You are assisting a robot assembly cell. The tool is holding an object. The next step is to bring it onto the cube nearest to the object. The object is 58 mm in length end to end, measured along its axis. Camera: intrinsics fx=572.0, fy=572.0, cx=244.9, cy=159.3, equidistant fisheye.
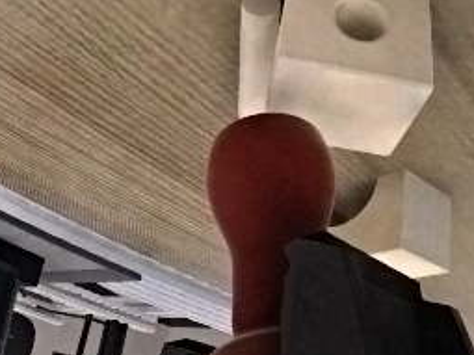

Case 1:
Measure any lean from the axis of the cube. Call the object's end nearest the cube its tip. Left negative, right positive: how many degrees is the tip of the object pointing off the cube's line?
-12°

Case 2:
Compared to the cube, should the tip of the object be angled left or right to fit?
Right.

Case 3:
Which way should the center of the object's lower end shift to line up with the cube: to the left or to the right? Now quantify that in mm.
right, 13.5 mm

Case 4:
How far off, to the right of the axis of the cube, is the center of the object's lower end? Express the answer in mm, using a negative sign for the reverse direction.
-13.5

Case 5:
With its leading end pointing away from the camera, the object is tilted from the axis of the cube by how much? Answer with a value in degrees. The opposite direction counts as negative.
12

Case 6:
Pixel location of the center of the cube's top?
[340, 116]

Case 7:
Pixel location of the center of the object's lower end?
[267, 150]

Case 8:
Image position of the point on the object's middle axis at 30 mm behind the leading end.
[280, 288]

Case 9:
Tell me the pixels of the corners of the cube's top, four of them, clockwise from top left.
[277, 61], [433, 93], [389, 160], [261, 135]

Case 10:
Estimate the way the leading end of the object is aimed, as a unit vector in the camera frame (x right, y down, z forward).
[-0.05, -0.78, 0.63]

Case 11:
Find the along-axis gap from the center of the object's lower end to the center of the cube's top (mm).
10.1 mm

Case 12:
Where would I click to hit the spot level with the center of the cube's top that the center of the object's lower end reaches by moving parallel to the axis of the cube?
[275, 107]

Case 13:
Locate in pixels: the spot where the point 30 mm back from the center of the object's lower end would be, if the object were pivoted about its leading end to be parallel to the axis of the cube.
[242, 298]
